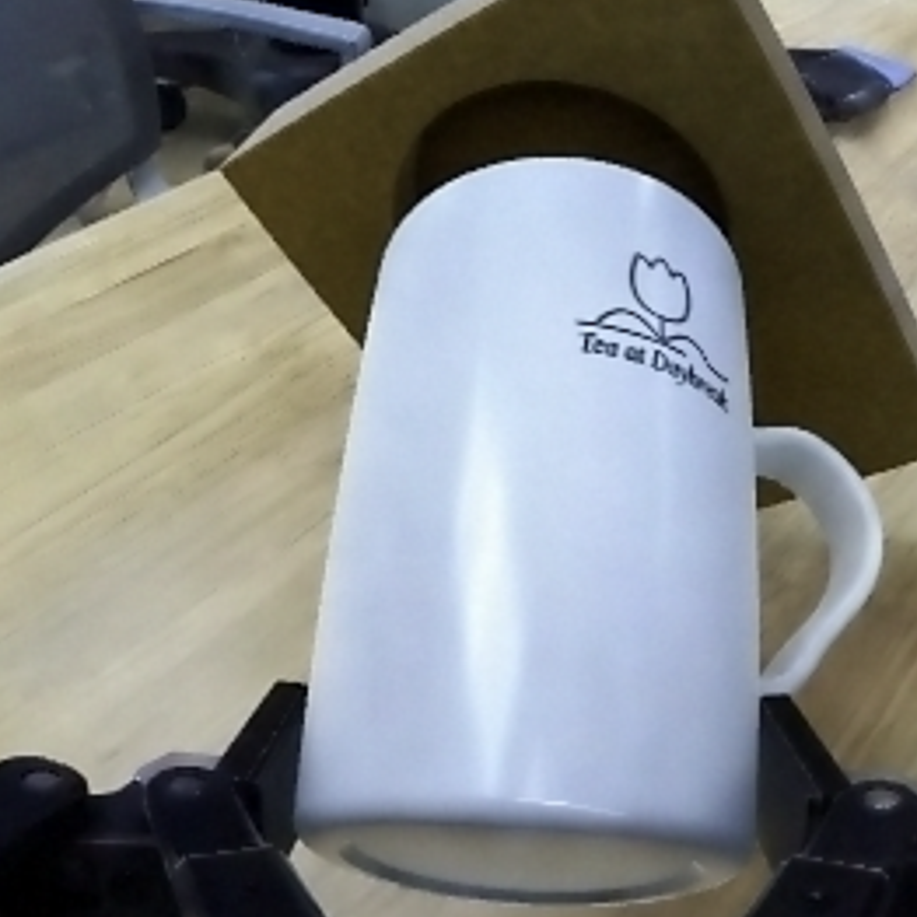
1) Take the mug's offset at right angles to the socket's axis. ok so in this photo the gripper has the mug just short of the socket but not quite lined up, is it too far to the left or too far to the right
too far to the right
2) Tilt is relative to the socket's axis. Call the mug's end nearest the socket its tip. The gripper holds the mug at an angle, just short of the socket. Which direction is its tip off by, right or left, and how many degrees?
Left, 9 degrees
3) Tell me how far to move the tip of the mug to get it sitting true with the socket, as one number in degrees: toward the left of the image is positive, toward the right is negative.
-9°
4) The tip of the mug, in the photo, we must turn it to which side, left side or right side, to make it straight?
right
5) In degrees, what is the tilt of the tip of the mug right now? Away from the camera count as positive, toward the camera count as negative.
-3°
